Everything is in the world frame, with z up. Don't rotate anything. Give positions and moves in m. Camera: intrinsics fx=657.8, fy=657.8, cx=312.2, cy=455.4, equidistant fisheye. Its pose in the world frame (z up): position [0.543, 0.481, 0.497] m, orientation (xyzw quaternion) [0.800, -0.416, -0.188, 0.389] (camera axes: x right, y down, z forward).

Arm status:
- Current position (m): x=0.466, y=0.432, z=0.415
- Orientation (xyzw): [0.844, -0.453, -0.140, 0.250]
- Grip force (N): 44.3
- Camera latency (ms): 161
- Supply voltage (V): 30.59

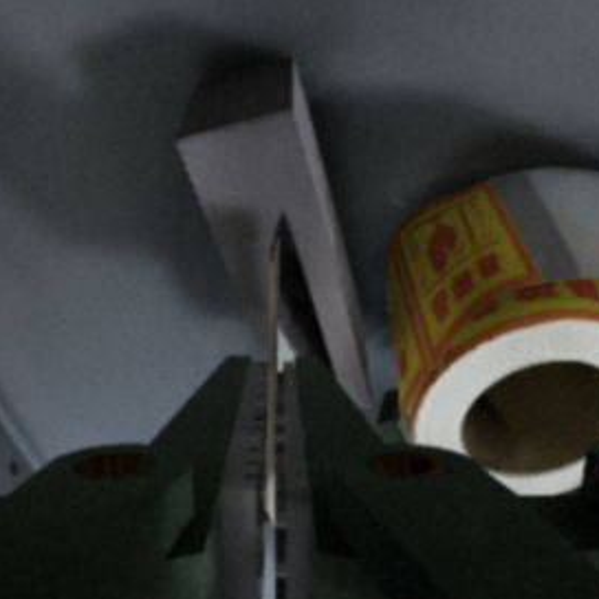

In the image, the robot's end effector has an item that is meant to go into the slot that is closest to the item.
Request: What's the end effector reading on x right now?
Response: 0.466 m
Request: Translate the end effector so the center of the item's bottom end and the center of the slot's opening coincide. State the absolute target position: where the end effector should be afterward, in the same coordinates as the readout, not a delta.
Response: x=0.468, y=0.433, z=0.412
